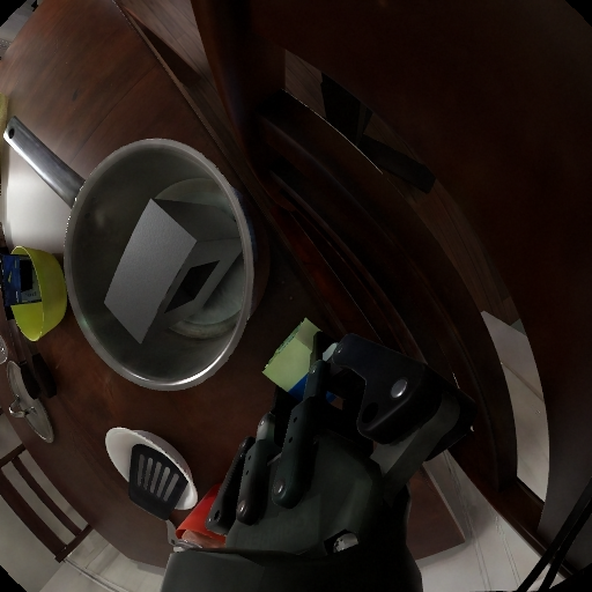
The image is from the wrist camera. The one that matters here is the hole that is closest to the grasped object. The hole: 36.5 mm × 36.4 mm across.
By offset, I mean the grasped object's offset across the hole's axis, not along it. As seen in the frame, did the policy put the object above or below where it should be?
Above
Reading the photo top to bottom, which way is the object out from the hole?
Toward the top
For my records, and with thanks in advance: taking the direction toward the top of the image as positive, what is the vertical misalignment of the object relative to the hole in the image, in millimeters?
+10.8 mm
